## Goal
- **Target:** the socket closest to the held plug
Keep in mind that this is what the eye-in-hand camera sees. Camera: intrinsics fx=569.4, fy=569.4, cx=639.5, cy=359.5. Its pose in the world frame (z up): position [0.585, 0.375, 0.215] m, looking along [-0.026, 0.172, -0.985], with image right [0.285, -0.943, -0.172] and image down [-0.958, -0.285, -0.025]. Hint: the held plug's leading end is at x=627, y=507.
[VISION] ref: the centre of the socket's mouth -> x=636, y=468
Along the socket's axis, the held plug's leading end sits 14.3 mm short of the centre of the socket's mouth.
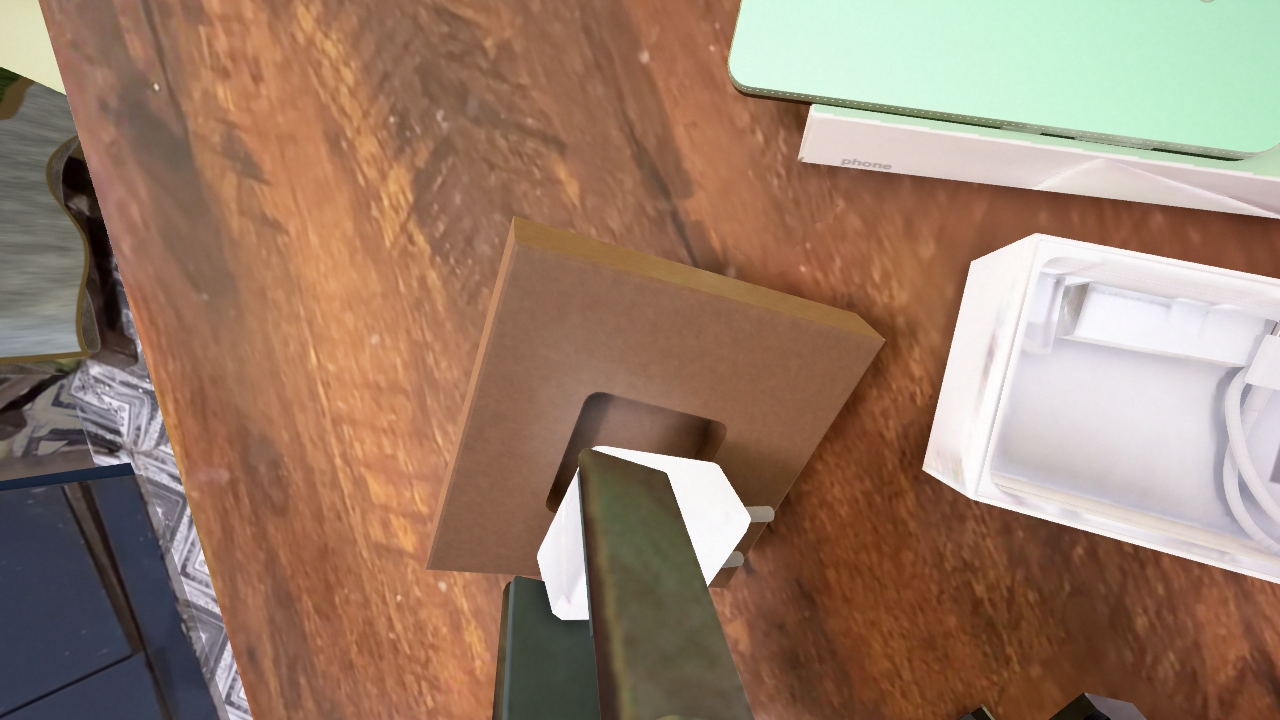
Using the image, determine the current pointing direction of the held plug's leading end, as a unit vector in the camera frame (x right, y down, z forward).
[-0.32, -0.57, 0.75]
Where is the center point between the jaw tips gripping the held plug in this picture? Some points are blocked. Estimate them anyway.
x=582, y=535
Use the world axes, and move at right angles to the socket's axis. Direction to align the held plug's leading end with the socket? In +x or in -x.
+x
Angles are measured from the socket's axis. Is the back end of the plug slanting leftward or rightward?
It slants rightward.
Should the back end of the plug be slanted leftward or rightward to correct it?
It should be slanted leftward.
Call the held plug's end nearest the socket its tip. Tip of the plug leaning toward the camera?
Yes
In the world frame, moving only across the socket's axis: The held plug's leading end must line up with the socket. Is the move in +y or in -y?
-y
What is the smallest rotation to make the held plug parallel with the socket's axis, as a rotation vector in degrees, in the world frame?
[-8, 2, -3]
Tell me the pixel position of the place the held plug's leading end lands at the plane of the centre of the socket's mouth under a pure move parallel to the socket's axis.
x=619, y=472
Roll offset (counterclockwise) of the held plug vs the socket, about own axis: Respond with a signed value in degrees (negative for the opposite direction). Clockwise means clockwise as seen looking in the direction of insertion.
-2.7
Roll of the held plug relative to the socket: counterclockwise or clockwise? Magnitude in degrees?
clockwise, 2.7 degrees
